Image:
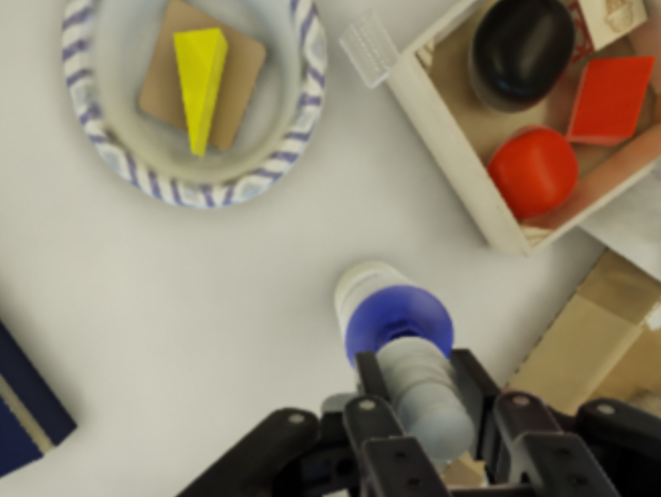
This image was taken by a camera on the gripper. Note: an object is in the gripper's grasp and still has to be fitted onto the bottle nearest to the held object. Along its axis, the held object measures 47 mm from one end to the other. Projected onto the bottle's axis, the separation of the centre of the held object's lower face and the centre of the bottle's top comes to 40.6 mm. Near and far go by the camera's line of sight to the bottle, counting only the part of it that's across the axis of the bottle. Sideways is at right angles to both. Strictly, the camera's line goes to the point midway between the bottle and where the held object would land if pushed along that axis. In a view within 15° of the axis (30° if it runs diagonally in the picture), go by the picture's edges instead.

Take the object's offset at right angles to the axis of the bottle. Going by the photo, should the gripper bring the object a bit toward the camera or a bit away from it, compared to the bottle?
A bit away from the camera, 6.1 mm.

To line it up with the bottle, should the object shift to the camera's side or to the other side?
the other side
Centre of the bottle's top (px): (405, 351)
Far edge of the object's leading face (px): (425, 405)
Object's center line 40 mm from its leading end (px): (433, 422)
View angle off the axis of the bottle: 19°
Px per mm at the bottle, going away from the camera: 2.2
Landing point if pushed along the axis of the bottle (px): (390, 344)
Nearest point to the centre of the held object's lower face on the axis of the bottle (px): (425, 382)
